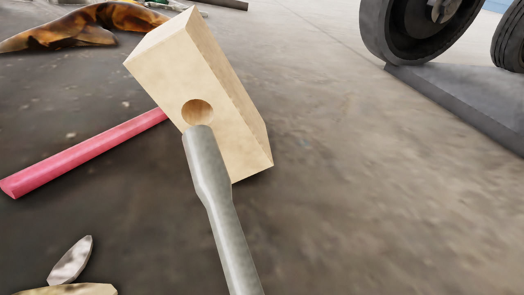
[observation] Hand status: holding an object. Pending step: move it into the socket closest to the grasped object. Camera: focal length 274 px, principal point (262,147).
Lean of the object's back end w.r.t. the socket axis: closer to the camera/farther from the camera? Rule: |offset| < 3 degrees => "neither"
Farther

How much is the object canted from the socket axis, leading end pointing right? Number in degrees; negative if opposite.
-18.5

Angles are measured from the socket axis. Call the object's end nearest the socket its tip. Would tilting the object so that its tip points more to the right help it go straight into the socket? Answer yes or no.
yes

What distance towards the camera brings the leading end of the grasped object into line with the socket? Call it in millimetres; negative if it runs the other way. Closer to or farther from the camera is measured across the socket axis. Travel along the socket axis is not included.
-2

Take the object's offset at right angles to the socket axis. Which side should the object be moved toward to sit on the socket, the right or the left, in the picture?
left

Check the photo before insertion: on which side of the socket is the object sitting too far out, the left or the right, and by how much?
The right, 2 mm
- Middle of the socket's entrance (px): (197,113)
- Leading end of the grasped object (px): (197,135)
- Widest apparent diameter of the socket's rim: 33 px
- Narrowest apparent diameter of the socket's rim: 27 px
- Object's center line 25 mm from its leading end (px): (212,181)
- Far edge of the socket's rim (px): (195,126)
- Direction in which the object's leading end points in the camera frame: [-0.36, -0.75, 0.56]
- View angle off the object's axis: 49.3 degrees
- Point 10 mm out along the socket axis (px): (196,123)
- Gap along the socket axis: 23 mm
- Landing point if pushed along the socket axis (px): (201,110)
